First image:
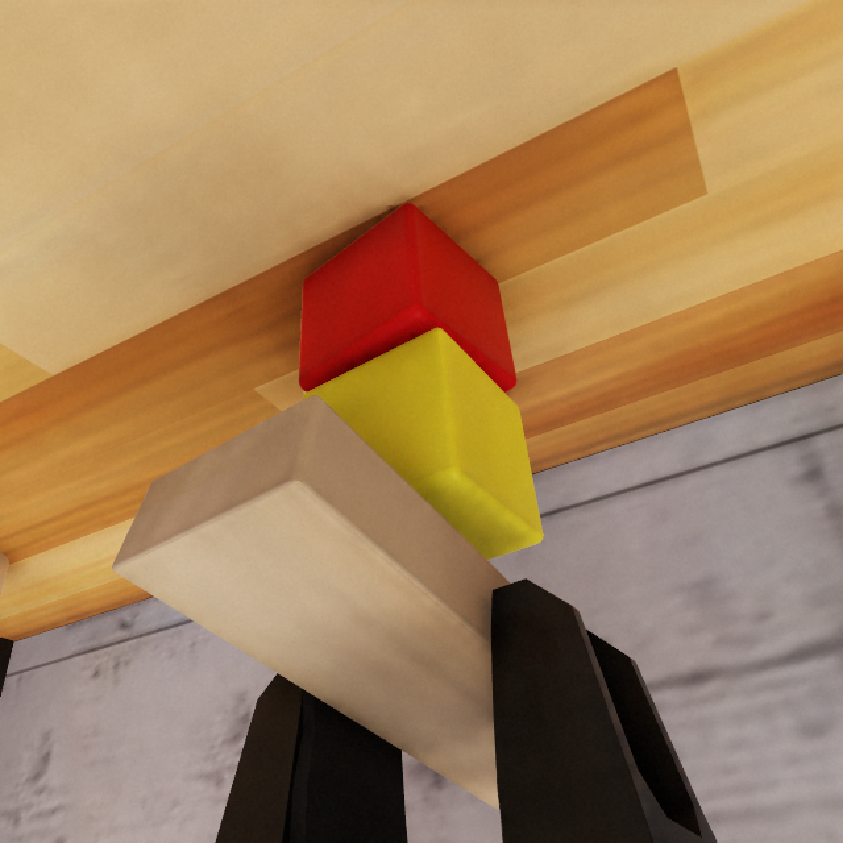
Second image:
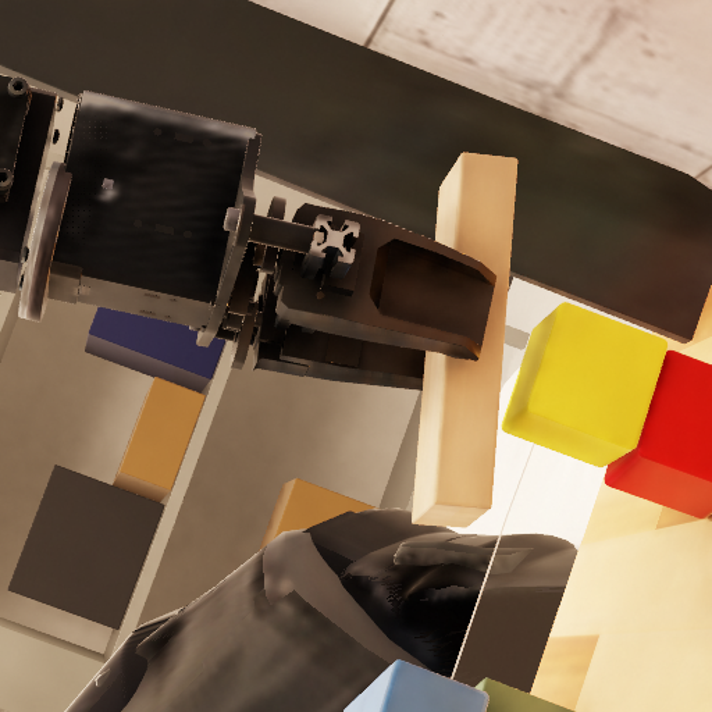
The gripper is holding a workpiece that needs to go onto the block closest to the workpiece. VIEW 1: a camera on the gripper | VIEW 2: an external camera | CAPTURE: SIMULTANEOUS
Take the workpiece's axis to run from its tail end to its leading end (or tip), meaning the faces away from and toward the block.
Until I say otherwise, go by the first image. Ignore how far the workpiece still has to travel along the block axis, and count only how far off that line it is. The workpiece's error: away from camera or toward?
Away from the camera.

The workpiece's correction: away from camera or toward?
Toward the camera.

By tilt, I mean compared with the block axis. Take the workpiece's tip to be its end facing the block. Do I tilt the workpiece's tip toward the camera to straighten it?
Yes.

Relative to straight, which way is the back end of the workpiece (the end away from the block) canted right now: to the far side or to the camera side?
Camera side

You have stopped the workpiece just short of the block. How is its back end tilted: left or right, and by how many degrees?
Left, 6°

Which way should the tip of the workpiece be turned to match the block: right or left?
Left

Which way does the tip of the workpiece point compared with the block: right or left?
Right
